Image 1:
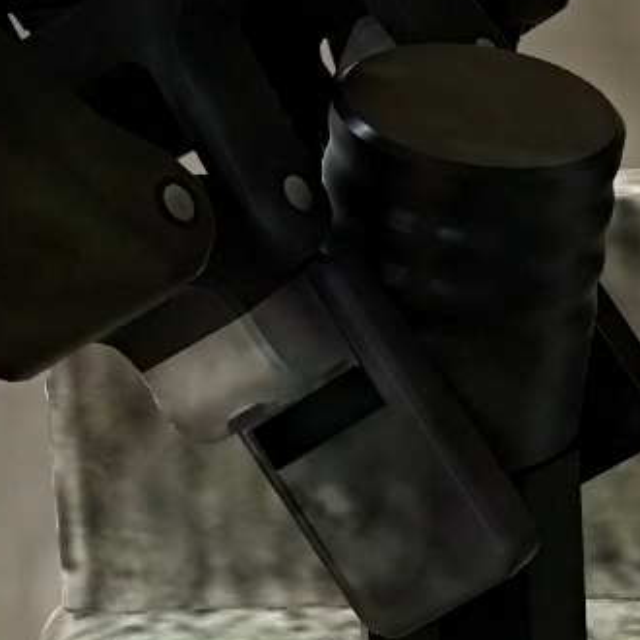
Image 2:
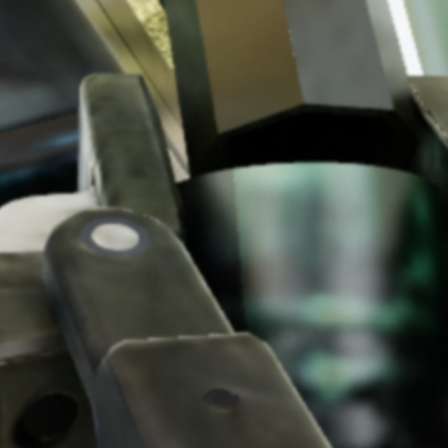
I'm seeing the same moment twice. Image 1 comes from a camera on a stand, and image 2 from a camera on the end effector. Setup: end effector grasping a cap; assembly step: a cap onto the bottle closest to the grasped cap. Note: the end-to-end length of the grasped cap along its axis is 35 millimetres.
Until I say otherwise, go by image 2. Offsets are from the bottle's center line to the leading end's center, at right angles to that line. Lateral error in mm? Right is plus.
-2.5 mm
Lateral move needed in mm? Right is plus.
2.5 mm
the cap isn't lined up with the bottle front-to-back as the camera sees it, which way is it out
forward, toward the camera
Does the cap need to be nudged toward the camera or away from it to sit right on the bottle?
Away from it
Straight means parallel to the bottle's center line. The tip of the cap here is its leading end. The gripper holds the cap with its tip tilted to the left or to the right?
The tip is tilted to the right.
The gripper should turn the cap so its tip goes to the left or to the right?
So the tip goes to the left.
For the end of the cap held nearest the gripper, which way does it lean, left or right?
left
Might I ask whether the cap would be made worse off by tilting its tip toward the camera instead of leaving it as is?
Yes
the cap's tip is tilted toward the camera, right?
yes
